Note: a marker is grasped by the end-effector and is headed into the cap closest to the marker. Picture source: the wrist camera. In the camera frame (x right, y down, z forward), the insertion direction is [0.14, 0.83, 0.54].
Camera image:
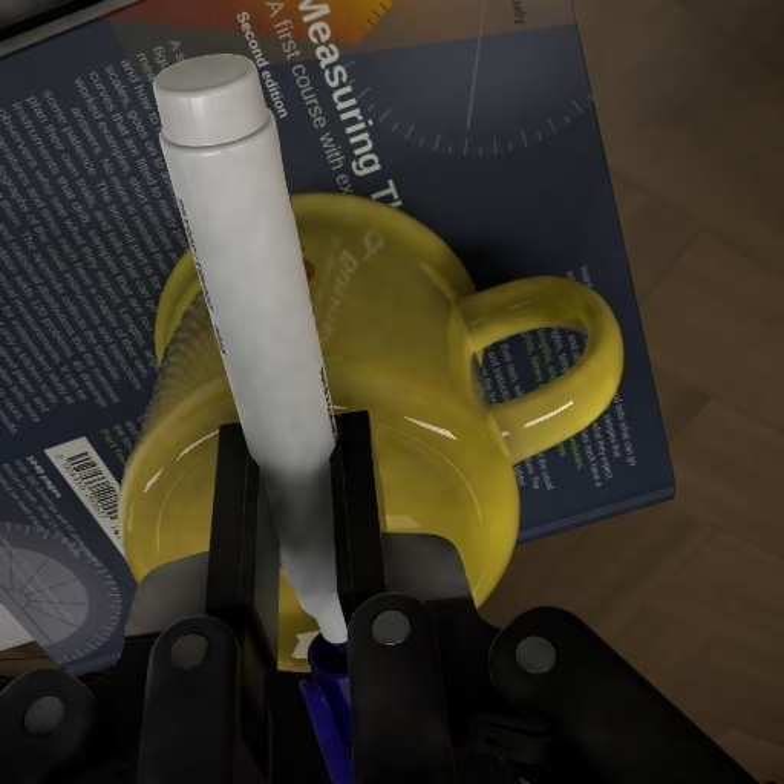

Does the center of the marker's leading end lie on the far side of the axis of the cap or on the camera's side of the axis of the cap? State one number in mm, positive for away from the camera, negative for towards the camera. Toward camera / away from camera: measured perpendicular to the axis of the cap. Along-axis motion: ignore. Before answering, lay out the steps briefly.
Leading end at (344, 649), cap at (342, 649)
Gap along the axis ≈ 7.6 mm
Pushed straight in, it lands at (349, 673)
Its miss has a component of 25.1 px towards the camera
Scale that way ≈ 3.59 px/mm
Offset = 25.1 / 3.59 = 7.0 mm
Answer: -7.0

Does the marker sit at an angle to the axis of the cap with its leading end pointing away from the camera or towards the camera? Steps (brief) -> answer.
If it were straight, the marker would be seen about 42° from end-on
It's seen about 35° from end-on
Its rear end leans 42 - 35 = 7° towards the camera, so its leading end points away from the camera
Answer: Away

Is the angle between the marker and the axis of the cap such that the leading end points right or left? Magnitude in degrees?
0°

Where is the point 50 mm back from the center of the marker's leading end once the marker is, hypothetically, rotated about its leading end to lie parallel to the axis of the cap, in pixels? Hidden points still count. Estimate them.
(297, 460)

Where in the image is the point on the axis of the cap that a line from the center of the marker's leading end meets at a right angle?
(336, 625)
